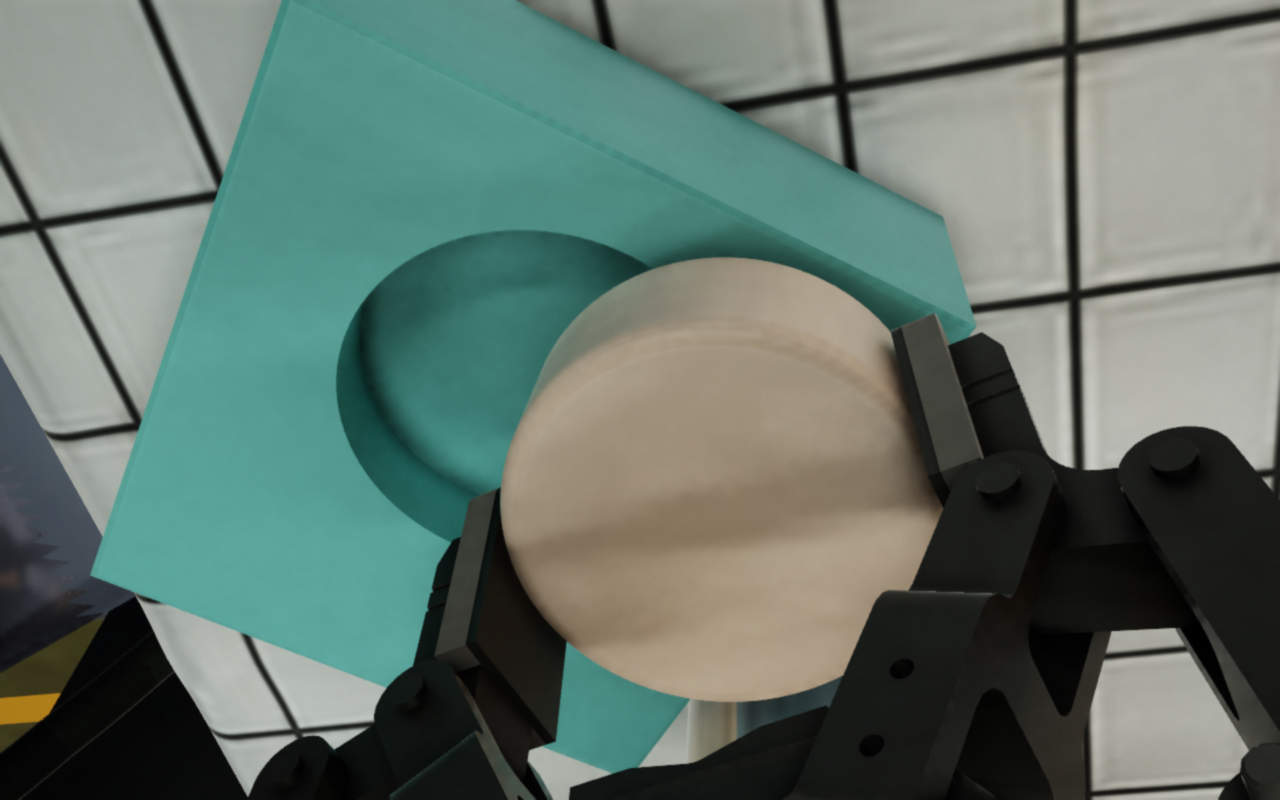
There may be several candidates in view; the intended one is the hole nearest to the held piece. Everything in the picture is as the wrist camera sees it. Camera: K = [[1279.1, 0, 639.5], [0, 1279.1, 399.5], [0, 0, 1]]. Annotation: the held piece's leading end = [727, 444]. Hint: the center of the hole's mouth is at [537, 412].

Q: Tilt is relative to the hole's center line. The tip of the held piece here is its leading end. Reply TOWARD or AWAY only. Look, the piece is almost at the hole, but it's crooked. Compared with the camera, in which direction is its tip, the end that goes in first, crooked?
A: AWAY
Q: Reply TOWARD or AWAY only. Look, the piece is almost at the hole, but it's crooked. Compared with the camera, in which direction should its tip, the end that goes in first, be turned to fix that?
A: TOWARD
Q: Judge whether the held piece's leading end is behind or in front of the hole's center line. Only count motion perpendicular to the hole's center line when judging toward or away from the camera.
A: In front
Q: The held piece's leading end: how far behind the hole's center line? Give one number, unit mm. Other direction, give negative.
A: -3.6
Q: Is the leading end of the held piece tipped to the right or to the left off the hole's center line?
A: Right
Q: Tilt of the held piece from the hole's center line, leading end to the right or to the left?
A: Right
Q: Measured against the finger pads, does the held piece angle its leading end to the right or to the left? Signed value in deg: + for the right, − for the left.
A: 1
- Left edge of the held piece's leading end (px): [531, 415]
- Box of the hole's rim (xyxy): [337, 229, 739, 565]
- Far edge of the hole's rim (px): [526, 564]
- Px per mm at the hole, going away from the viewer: 4.9
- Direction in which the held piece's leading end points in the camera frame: [0.11, -0.44, 0.89]
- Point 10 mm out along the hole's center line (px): [529, 448]
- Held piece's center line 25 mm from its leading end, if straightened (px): [726, 546]
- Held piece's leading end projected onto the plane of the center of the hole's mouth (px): [727, 417]
